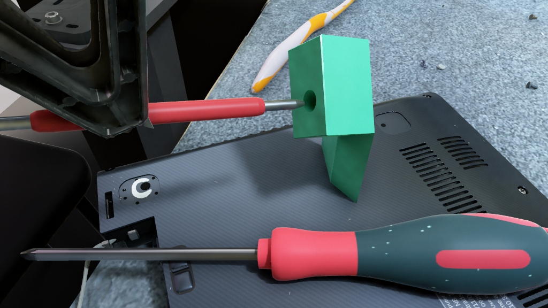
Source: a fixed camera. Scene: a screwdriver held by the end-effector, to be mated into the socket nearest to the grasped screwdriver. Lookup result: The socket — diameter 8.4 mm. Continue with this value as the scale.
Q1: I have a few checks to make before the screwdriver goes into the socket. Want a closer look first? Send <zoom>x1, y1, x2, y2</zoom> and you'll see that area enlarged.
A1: <zoom>210, 20, 350, 160</zoom>
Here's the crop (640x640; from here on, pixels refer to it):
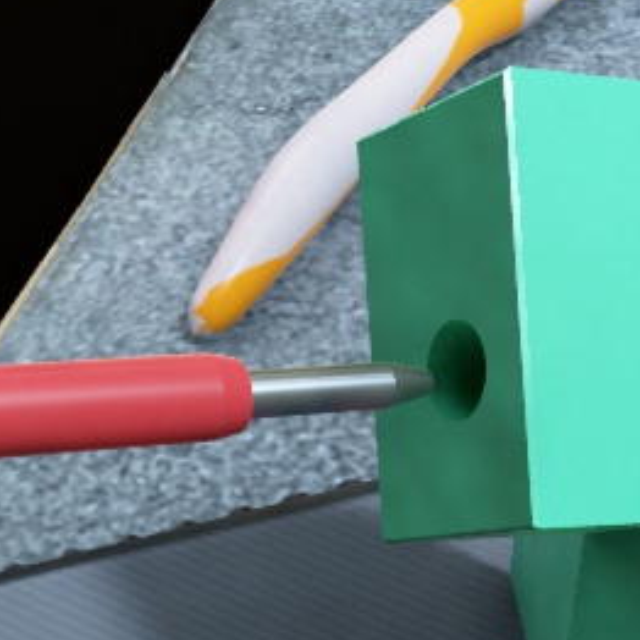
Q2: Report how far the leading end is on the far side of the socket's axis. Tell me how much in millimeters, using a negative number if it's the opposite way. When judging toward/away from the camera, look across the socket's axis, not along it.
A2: -2.8
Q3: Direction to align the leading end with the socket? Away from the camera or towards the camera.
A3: Away
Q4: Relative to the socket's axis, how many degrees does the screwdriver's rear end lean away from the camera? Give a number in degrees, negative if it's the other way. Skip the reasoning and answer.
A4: 4
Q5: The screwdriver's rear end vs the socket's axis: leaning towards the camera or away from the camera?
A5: Away
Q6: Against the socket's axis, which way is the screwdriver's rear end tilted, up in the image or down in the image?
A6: Down
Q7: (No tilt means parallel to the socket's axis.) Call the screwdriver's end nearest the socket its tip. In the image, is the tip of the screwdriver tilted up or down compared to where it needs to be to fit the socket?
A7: up
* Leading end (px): (428, 382)
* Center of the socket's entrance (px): (455, 370)
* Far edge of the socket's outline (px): (426, 370)
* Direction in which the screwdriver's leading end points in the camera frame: [0.90, -0.11, 0.42]
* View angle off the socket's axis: 55°
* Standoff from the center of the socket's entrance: 4.6 mm
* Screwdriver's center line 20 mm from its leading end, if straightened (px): (202, 382)
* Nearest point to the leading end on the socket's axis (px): (408, 370)
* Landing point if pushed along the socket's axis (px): (476, 382)
